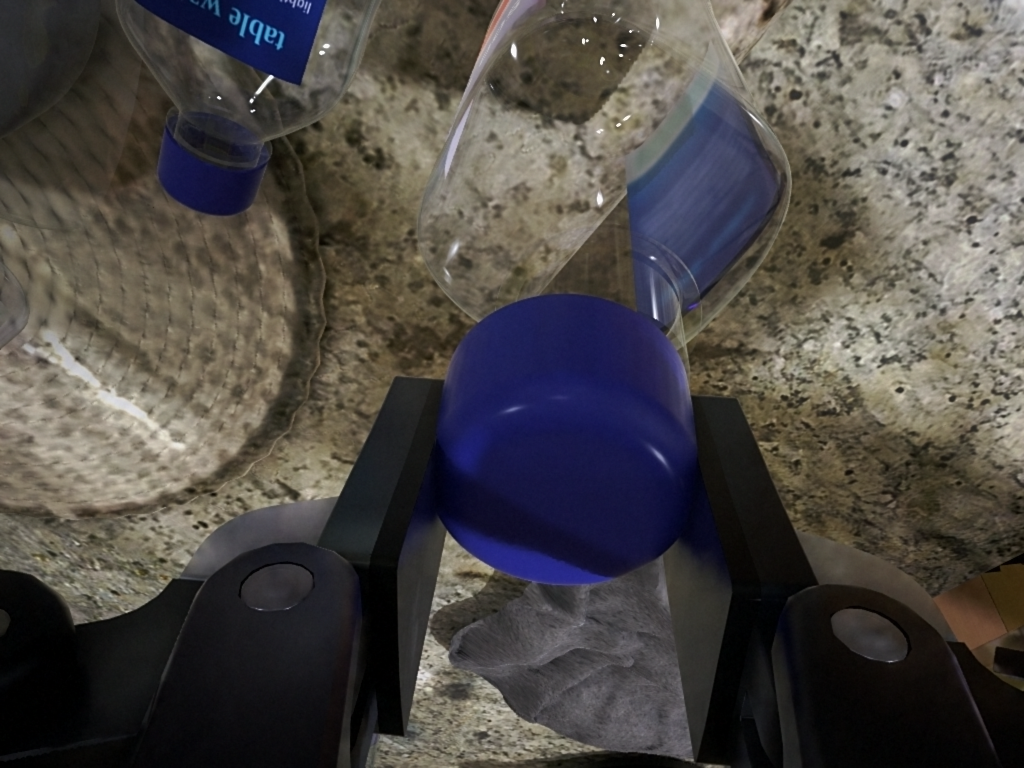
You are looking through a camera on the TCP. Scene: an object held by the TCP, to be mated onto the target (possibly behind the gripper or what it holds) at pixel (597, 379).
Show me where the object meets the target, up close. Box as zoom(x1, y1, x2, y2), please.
zoom(310, 200, 770, 660)
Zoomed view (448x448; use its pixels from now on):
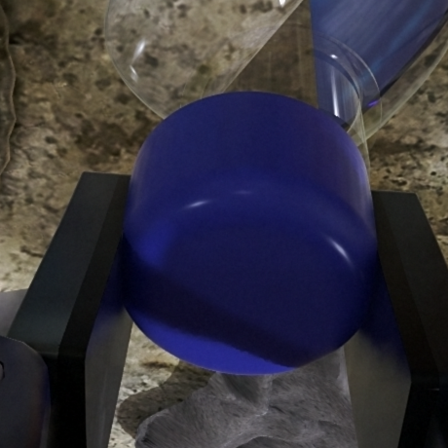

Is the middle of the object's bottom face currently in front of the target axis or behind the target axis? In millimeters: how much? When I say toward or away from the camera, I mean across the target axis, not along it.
in front, 3 mm

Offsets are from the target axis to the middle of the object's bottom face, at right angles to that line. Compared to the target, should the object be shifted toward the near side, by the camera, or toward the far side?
Toward the far side, 3 mm.

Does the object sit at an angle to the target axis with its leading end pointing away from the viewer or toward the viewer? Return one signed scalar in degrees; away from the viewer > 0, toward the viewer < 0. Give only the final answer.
4

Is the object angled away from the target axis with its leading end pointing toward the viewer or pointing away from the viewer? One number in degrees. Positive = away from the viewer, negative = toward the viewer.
4

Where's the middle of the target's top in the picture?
(279, 175)

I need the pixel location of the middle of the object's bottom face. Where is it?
(248, 193)

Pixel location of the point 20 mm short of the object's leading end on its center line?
(244, 301)

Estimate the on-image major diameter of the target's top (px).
178 px

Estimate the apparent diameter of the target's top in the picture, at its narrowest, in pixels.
137 px

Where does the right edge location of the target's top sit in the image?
(370, 176)

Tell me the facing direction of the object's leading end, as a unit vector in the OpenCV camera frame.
[0.08, -0.59, 0.81]

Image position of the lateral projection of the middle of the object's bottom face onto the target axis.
(280, 211)

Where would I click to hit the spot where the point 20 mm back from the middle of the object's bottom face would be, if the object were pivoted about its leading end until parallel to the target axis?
(243, 309)

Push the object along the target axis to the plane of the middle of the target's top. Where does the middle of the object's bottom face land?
(250, 157)
